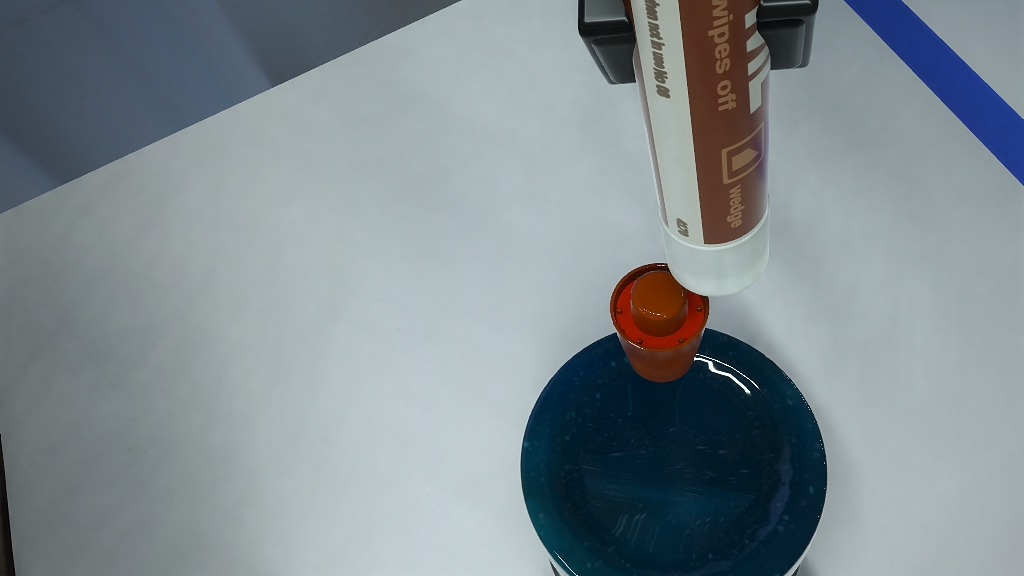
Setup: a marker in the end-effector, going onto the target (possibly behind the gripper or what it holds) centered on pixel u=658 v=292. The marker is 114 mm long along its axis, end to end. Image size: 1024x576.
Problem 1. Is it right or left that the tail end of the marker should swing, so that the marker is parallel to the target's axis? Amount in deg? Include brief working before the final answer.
Leading end at (717,254)
50 mm back along its center line: (700,56)
If it were straight, that would be at (733,66)
The difference has a component of 32.7 px left
At about 7.88 px/mm, that's 32.7 / 7.88 = 4.1 mm
Its tail end leans asin(4.1 / 50) = 5° that way, so its leading end points right
=> Right, 5°

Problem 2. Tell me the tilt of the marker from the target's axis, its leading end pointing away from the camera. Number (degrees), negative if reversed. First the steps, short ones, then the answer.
Leading end at (717,254)
50 mm back along its center line: (700,56)
If it were straight, that would be at (733,66)
The difference has a component of 12.2 px away from the camera
At about 5.89 px/mm, that's 12.2 / 5.89 = 2.1 mm
Its tail end leans asin(2.1 / 50) = 2° that way, so its leading end points toward the camera
=> -2

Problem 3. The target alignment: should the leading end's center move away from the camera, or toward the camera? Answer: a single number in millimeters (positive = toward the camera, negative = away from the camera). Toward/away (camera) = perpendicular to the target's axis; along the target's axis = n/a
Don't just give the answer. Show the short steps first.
Leading end at (717,254), target at (658,292)
Gap along the axis ≈ 3.4 mm
Pushed straight on, it lands at (716,263)
Its miss has a component of 30.6 px away from the camera
Scale that way ≈ 4.76 px/mm
Offset = 30.6 / 4.76 = 6.4 mm
=> 6.4
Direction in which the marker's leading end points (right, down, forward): [0.25, 0.49, 0.84]
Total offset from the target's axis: 12.2 mm
